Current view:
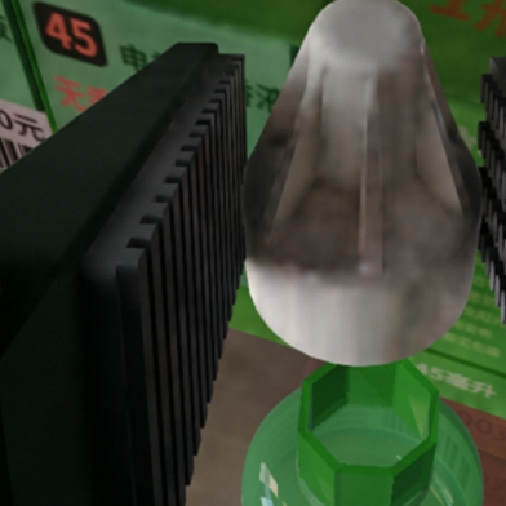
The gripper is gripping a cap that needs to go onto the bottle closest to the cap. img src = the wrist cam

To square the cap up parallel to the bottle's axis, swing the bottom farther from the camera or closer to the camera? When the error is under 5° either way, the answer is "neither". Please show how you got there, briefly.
If it were straight, the cap would be seen about 34° from end-on
It's seen about 33° from end-on
Its top leans 34 - 33 = 1° closer to the camera, so its bottom points farther from the camera
Final answer: neither
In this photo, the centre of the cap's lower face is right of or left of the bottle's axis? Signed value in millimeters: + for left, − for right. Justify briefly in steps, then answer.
Bottom at [360, 267], bottle at [369, 410]
Gap along the axis ≈ 33.5 mm
Pushed straight on, it lands at [353, 396]
Its miss has a component of 16.9 px left
Scale that way ≈ 6.88 px/mm
Offset = 16.9 / 6.88 = 2.5 mm
Final answer: 2.5
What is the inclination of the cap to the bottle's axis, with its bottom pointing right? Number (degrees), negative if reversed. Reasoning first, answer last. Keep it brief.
Bottom at [360, 267]
30 mm back along its center line: [365, 96]
If it were straight, that would be at [369, 93]
The difference has a component of 4.0 px left
At about 10.38 px/mm, that's 4.0 / 10.38 = 0.4 mm
Its top leans asin(0.4 / 30) = 1° that way, so its bottom points right
Final answer: 1
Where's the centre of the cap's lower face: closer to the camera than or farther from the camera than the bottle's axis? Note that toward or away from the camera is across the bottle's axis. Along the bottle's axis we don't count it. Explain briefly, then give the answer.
Bottom at [360, 267], bottle at [369, 410]
Gap along the axis ≈ 33.5 mm
Pushed straight on, it lands at [353, 396]
Its miss has a component of 13.2 px farther from the camera
Scale that way ≈ 6.16 px/mm
Offset = 13.2 / 6.16 = 2.1 mm
Final answer: farther
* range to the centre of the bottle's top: 15.8 cm
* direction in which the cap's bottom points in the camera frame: [-0.03, 0.52, 0.85]
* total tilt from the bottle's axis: 1°
